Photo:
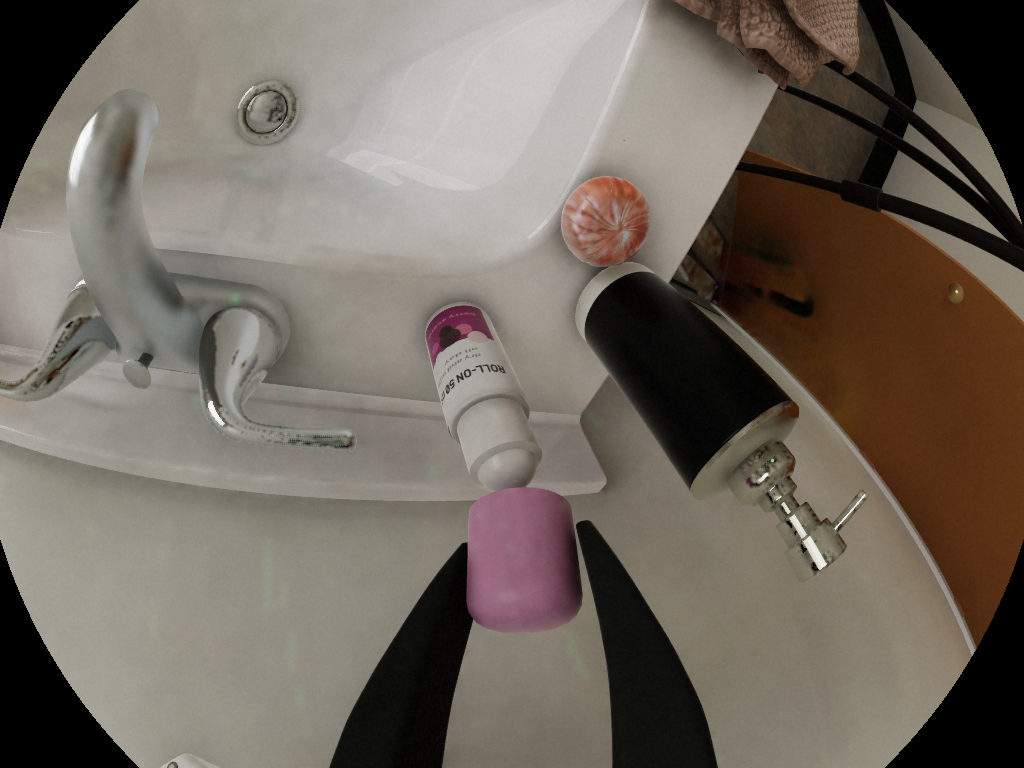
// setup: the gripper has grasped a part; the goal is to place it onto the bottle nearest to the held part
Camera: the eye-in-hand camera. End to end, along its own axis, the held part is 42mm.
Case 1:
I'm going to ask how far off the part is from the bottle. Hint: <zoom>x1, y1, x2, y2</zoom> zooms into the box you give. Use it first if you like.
<zoom>430, 430, 620, 620</zoom>
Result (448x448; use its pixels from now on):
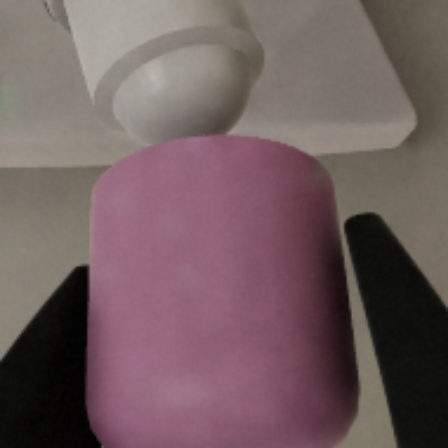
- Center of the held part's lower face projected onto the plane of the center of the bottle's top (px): (188, 134)
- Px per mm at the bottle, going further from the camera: 2.9
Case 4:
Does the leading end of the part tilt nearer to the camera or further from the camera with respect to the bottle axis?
Further
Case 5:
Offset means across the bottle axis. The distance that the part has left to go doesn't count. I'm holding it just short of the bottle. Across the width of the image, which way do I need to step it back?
To the right.
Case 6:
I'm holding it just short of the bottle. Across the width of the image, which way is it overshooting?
To the left.
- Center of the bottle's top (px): (201, 138)
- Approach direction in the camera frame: [-0.30, -0.66, 0.69]
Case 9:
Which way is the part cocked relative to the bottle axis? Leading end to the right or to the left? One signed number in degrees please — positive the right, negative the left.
15
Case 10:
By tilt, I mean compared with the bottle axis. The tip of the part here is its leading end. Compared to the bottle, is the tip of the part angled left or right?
Right.
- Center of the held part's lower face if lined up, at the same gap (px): (226, 204)
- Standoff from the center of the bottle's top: 12 mm
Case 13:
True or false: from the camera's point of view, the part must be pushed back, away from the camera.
True
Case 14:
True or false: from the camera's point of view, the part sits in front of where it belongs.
True
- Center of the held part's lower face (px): (213, 201)
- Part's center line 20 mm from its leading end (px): (219, 321)
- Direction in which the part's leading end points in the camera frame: [-0.03, -0.64, 0.77]
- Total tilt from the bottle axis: 16°
